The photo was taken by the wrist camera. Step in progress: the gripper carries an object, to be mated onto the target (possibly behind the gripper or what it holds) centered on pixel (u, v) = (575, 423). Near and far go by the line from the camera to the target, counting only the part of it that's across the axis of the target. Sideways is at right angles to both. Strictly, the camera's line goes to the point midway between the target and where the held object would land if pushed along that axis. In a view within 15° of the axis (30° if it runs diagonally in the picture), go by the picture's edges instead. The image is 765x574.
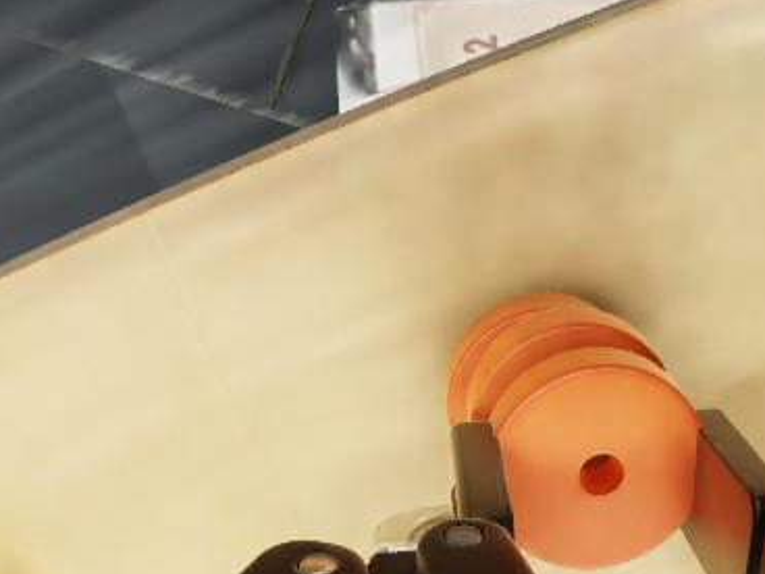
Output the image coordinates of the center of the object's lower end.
(588, 447)
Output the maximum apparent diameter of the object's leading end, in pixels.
216 px
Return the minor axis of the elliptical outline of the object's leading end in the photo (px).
191 px
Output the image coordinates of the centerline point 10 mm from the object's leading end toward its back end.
(599, 473)
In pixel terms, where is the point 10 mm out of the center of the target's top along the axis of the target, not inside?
(585, 449)
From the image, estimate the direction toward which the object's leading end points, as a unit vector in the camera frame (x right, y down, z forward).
[0.03, -0.26, 0.96]
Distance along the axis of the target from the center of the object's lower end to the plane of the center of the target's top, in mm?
6.1 mm
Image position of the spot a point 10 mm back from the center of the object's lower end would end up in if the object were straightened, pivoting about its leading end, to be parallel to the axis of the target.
(599, 475)
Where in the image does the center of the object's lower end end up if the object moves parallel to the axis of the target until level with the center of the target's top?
(582, 432)
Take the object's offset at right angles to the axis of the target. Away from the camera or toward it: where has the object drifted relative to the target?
Away from it
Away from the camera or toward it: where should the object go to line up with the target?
Toward it
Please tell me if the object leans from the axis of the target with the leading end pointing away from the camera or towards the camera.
away
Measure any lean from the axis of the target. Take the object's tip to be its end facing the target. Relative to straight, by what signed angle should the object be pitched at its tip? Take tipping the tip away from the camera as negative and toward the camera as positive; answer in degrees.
+3°
